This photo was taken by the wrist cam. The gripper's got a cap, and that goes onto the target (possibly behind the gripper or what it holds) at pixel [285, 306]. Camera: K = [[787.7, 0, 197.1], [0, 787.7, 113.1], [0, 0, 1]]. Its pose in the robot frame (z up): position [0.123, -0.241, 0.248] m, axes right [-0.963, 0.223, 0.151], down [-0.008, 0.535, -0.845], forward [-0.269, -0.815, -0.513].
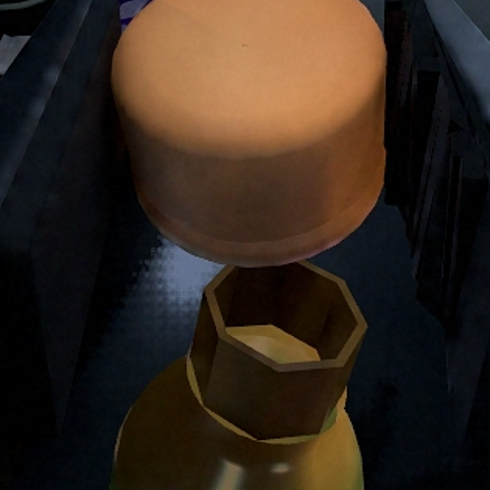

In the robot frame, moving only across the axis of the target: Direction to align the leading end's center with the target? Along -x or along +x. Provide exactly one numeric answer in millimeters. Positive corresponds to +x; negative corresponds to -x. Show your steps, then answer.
Move right ≈ 8.8 mm, along [-0.89, 0.46, 0.00]
Move farther from the camera ≈ 10.1 mm, along [-0.46, -0.89, 0.00]
x: 8.8 × -0.89 + 10.1 × -0.46 = -12.5 mm
So: -12.5
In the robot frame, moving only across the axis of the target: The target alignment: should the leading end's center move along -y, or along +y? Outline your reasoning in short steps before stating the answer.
Move right ≈ 8.8 mm, along [-0.89, 0.46, 0.00]
Move farther from the camera ≈ 10.1 mm, along [-0.46, -0.89, 0.00]
y: 8.8 × 0.46 + 10.1 × -0.89 = -4.9 mm
So: -y
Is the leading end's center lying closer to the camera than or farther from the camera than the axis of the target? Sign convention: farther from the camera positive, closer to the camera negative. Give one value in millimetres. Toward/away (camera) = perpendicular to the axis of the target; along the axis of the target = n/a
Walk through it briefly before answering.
Leading end at (257, 160), target at (285, 306)
Gap along the axis ≈ 31.4 mm
Pushed straight on, it lands at (216, 336)
Its miss has a component of 48.6 px closer to the camera
Scale that way ≈ 4.81 px/mm
Offset = 48.6 / 4.81 = 10.1 mm
So: -10.1
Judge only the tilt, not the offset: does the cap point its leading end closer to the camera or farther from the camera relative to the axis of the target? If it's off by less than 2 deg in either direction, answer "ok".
farther
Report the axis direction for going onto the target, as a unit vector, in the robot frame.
[0.00, 0.00, -1.00]
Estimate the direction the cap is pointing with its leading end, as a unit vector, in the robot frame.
[-0.32, -0.19, -0.93]
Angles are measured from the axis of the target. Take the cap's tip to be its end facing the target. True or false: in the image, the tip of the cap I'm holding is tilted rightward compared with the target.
True
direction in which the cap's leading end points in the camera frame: [0.13, 0.69, 0.72]
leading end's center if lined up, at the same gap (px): (334, 138)
